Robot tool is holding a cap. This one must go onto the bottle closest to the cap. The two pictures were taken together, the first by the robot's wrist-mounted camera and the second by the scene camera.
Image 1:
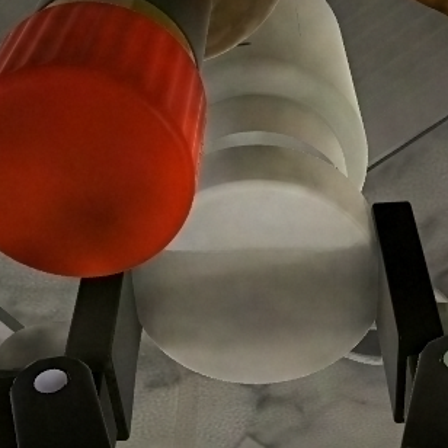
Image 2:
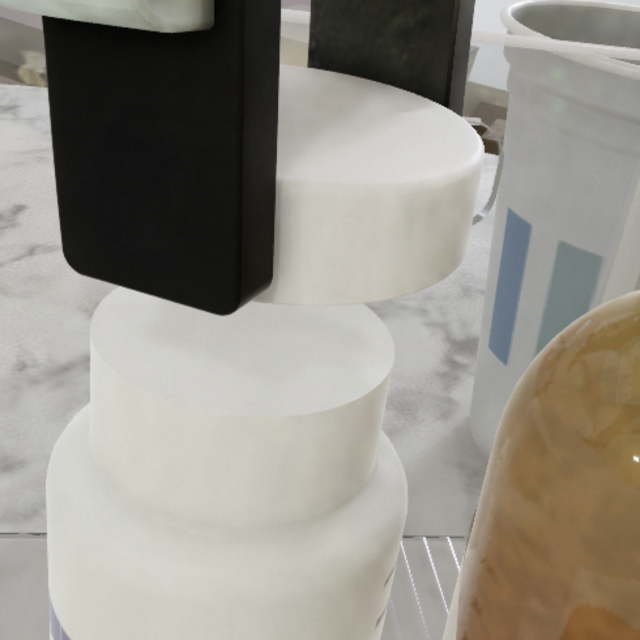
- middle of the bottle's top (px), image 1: (257, 217)
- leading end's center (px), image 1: (257, 250)
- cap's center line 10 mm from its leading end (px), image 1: (258, 280)
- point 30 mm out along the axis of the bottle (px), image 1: (258, 304)
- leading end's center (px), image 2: (280, 219)
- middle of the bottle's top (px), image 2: (246, 329)
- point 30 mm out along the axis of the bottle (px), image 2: (268, 110)
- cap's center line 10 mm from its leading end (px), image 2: (288, 142)
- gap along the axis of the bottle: 17 mm
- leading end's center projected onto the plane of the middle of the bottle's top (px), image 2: (267, 337)
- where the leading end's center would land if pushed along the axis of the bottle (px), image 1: (257, 204)
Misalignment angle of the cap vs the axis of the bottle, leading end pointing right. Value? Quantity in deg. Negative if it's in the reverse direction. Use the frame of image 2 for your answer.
0
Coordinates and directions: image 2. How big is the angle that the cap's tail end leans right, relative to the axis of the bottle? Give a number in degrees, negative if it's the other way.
0
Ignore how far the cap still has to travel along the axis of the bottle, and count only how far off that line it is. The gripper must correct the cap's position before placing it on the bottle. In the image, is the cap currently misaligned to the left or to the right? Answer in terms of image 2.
To the right
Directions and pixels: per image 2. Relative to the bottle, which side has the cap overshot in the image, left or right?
Right
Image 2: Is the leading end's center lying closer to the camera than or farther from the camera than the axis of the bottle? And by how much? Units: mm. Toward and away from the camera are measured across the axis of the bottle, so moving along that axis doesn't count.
2 mm closer
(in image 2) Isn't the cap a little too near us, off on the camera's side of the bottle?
Yes
